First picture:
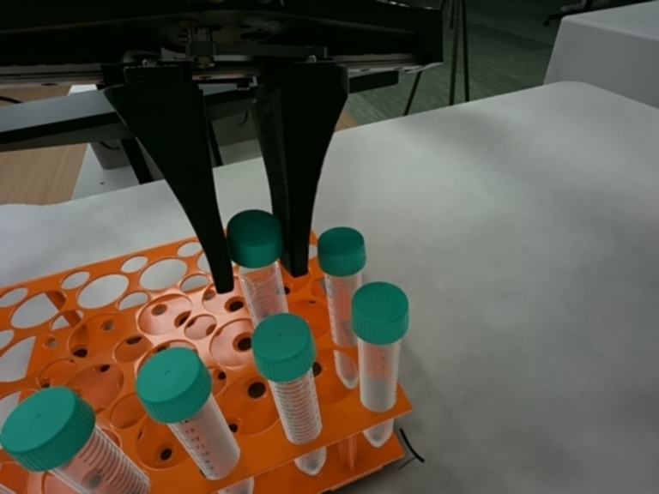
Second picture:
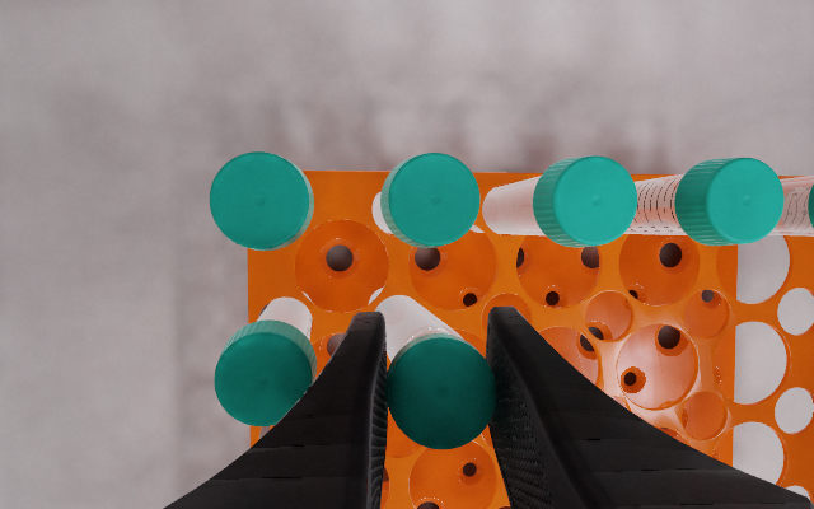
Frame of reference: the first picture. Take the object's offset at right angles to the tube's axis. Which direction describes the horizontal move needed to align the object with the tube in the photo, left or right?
Left
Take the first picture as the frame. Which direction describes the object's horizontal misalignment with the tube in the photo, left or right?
Right
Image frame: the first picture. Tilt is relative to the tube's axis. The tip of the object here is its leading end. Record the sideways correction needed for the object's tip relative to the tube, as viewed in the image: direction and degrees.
Right, 8°
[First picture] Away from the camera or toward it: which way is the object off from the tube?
away
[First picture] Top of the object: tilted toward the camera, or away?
Toward
